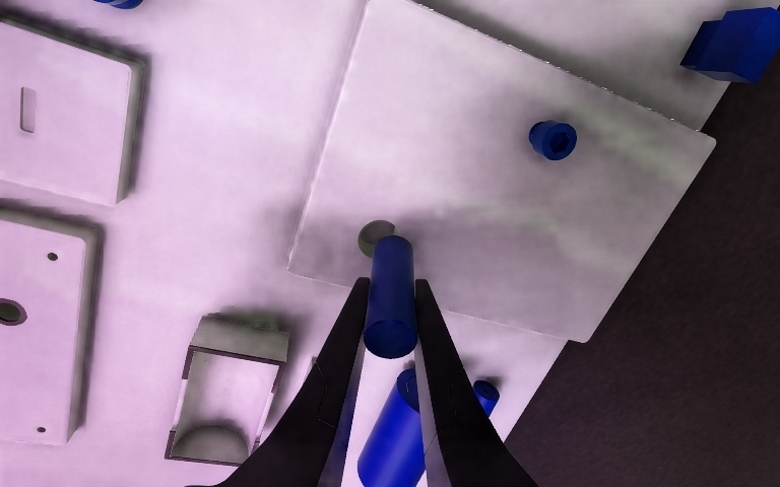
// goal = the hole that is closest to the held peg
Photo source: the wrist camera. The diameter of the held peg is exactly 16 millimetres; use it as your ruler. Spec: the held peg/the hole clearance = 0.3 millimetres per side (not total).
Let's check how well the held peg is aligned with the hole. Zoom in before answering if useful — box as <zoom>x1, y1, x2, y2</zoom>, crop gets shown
<zoom>290, 220, 470, 400</zoom>
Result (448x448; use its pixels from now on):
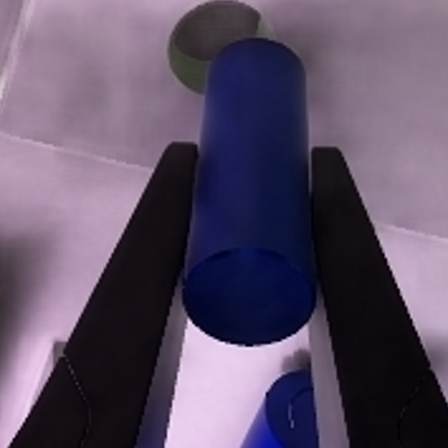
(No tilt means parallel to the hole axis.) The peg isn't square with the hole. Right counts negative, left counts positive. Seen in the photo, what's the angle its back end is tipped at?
11.2°
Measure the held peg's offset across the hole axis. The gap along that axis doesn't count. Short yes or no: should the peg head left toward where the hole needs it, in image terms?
Yes
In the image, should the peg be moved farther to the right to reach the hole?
No
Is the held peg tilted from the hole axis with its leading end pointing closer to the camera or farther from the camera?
Closer
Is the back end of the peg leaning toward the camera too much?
No
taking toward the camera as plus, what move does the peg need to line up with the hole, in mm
+5.7 mm
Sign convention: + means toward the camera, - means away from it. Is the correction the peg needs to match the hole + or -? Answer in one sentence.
The correction is +.
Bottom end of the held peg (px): (256, 79)
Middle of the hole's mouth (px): (221, 49)
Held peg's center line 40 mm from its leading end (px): (250, 249)
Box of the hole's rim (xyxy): [169, 0, 273, 96]
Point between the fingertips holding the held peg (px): (244, 160)
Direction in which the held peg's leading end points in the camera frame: [0.02, -0.52, 0.85]
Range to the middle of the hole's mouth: 16.4 cm
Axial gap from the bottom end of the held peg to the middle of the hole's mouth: 2.6 mm
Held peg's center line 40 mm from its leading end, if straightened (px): (305, 220)
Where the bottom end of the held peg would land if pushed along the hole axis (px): (253, 72)
